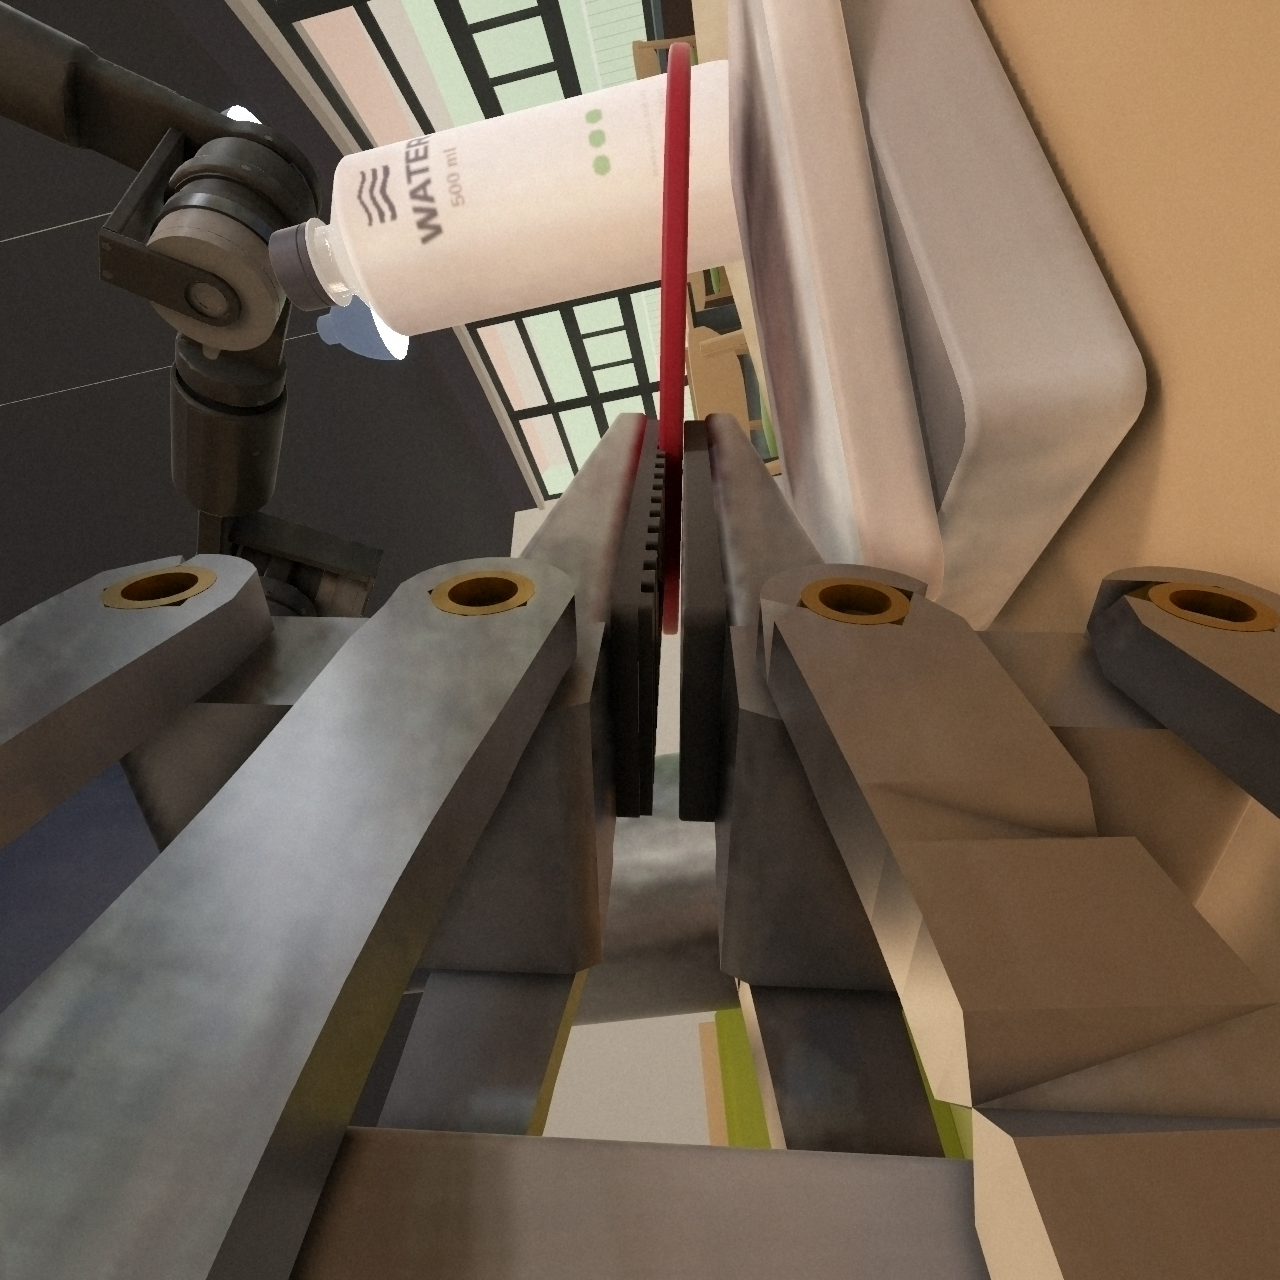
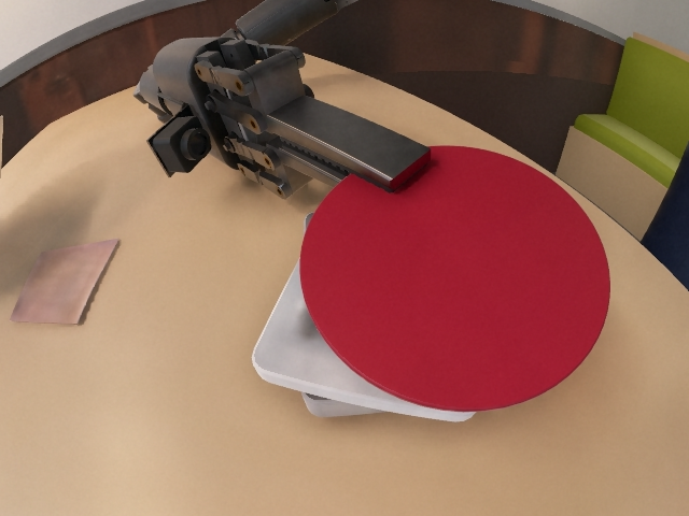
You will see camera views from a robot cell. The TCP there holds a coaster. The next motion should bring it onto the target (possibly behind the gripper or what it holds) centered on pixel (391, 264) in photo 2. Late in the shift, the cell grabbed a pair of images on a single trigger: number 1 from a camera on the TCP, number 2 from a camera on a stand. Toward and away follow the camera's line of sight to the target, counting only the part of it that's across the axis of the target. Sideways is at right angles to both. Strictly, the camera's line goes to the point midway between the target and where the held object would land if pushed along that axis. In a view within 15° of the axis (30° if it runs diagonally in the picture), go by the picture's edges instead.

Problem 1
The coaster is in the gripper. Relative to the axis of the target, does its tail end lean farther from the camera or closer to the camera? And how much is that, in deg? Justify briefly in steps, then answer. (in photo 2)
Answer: Leading end at (461, 245)
10 mm back along its center line: (466, 221)
If it were straight, that would be at (468, 217)
The difference has a component of 4.1 px closer to the camera
At about 2.21 px/mm, that's 4.1 / 2.21 = 1.9 mm
Its tail end leans asin(1.9 / 10) = 11° that way, so its leading end points farther from the camera
So: Closer, 11 degrees
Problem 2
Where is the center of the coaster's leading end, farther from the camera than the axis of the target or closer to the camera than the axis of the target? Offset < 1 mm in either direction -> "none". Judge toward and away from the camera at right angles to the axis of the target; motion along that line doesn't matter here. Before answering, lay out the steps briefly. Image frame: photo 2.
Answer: Photo 2: leading end at (461, 245), target at (391, 264)
Photo 1: leading end at (683, 376), target at (778, 323)
Let g be the gap along the axis, d the offset away from photo 2's camera, and s the offset to the right in photo 2
s ≈ 20.0 mm
In photo 2 it looks 7.0 mm out along the axis: 0.71 g + 0.7 d - 0.09 s = 7.0
In photo 1 it looks 17.5 mm out along the axis: 0.99 g - 0.05 d + 0.12 s = 17.5
Solving: g = 15.1 mm, d = -2.8 mm
So: Closer
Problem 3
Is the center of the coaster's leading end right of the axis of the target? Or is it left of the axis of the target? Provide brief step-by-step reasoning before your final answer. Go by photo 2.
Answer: Leading end at (461, 245), target at (391, 264)
Gap along the axis ≈ 15.1 mm
Pushed straight on, it lands at (451, 281)
Its miss has a component of 62.0 px right
Scale that way ≈ 3.1 px/mm
Offset = 62.0 / 3.1 = 20.0 mm
So: Right
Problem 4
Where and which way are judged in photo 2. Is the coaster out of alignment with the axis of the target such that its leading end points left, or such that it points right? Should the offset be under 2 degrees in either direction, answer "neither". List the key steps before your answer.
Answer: Leading end at (461, 245)
10 mm back along its center line: (466, 221)
If it were straight, that would be at (468, 217)
The difference has a component of 2.6 px left
At about 3.72 px/mm, that's 2.6 / 3.72 = 0.7 mm
Its tail end leans asin(0.7 / 10) = 4° that way, so its leading end points right
So: Right
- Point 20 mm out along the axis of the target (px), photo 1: (646, 352)
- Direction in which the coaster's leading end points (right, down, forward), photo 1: [1.00, 0.02, -0.05]
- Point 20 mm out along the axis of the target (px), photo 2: (396, 214)
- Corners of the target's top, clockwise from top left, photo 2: (338, 181), (478, 200), (485, 418), (242, 367)
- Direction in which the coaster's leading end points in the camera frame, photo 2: [0.16, 0.59, 0.79]
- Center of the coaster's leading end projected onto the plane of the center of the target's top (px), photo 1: (768, 358)
